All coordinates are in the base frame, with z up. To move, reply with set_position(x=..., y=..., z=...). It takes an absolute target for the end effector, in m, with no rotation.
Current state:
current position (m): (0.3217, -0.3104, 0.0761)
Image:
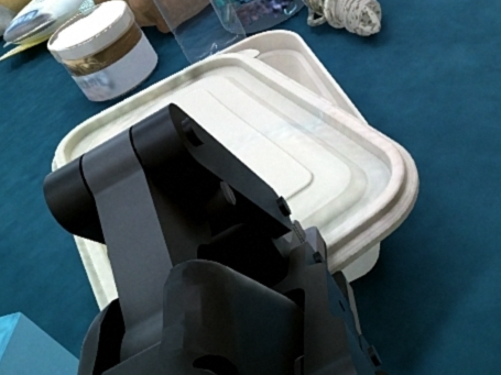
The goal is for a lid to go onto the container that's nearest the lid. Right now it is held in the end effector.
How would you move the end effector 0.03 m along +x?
set_position(x=0.3517, y=-0.3104, z=0.0761)

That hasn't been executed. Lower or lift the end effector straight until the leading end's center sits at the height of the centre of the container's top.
set_position(x=0.3217, y=-0.3104, z=0.0665)
